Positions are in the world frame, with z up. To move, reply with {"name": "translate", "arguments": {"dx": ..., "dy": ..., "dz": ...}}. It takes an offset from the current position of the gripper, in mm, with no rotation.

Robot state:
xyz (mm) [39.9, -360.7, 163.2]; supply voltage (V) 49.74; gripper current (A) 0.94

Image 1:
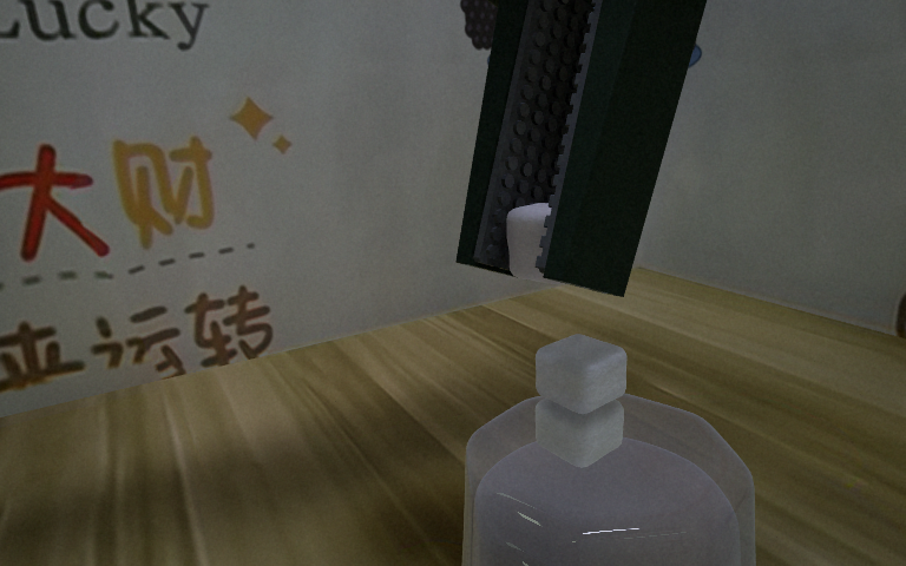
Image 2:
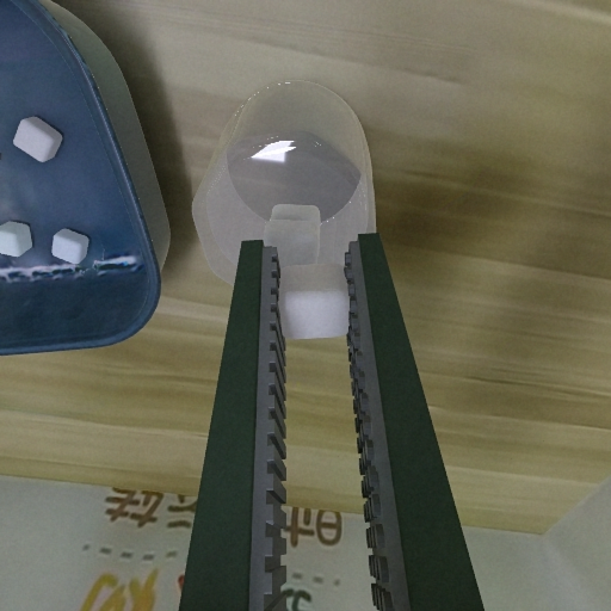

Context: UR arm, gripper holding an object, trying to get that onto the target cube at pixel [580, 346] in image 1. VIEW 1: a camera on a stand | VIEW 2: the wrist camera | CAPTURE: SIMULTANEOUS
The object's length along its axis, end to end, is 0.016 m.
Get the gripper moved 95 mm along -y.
{"name": "translate", "arguments": {"dx": 0.0, "dy": -95.0, "dz": 0.0}}
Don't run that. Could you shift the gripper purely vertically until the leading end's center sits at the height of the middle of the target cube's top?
{"name": "translate", "arguments": {"dx": 0.0, "dy": 0.0, "dz": -15.9}}
